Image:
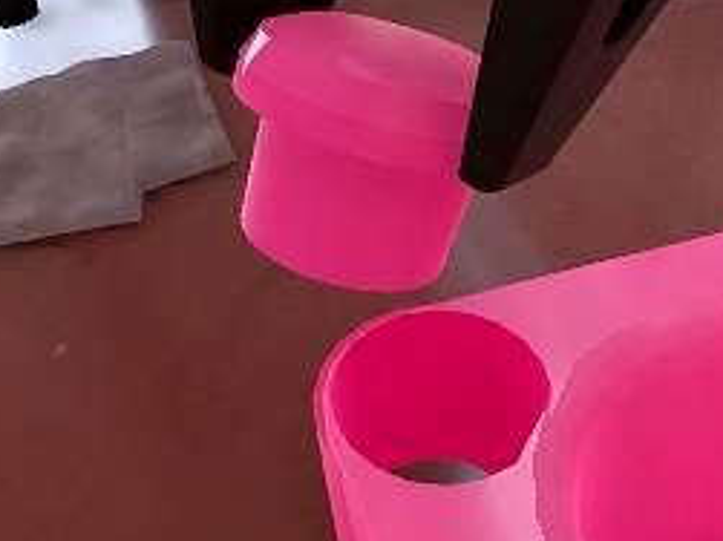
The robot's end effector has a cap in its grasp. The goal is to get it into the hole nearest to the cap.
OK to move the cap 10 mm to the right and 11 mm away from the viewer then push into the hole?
No. That move goes the wrong way. Tilt the cap's upper end 17 degrees to the left and 15 degrees toward the viewer, pivoting on its lower end. Shift the cap 10 mm to the right and 11 mm toward the viewer. Then push it straight in.

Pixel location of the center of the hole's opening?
[441, 390]

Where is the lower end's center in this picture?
[343, 236]

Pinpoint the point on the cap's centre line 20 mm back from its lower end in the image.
[397, 56]

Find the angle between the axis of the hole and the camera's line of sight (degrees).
39 degrees

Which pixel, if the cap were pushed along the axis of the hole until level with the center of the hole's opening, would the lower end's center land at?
[349, 317]

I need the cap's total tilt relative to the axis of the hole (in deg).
23 degrees
